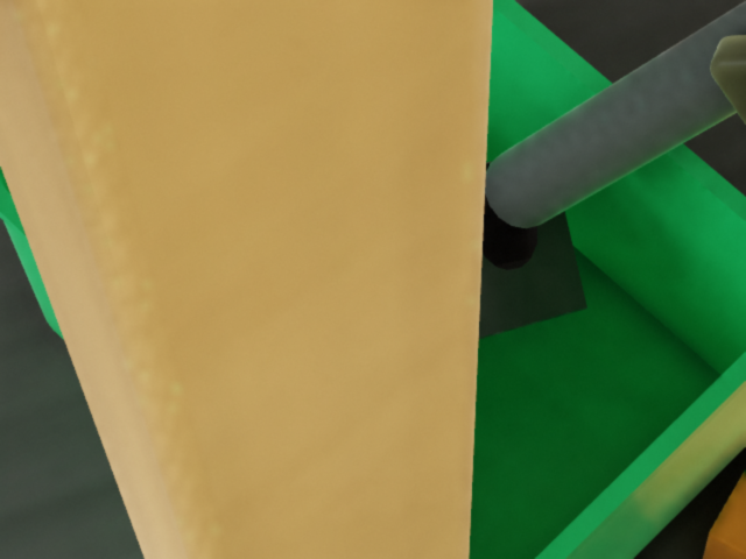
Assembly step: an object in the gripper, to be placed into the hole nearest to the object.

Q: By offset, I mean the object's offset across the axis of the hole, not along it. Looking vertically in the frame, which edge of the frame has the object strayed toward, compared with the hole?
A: The top edge
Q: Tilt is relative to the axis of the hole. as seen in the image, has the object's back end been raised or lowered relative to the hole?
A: it's been raised.
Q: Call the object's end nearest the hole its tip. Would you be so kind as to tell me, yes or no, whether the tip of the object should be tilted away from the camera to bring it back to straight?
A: No
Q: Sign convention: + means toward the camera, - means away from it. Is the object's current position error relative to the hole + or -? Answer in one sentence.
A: The error is +.
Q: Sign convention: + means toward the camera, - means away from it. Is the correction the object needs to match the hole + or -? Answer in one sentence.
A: The correction is -.
